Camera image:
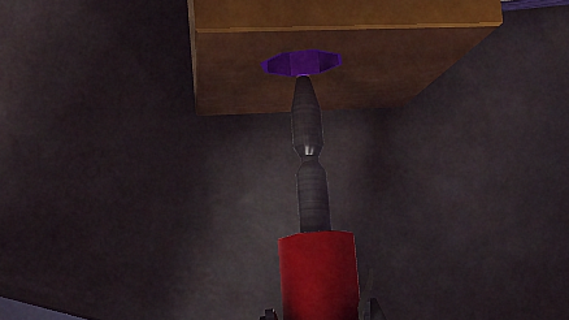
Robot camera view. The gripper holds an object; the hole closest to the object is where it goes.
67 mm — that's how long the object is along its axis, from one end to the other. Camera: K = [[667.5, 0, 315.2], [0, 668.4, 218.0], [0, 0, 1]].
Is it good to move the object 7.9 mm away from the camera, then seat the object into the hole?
Not yet. Swing the object's tail end 7.0° away from the camera, pivoting on its leading end. Then make that move, and push it straight in.
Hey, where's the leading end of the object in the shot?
(302, 77)
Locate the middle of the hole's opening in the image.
(301, 63)
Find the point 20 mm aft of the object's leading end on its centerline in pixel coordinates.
(311, 175)
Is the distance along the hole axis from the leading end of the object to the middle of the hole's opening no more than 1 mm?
no
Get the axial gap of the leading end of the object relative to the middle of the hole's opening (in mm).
5.3
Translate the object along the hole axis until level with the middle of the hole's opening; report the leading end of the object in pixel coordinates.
(300, 51)
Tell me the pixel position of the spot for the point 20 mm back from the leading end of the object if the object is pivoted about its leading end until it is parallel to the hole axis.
(311, 177)
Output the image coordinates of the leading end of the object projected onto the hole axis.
(303, 88)
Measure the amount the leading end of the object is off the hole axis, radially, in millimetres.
7.9
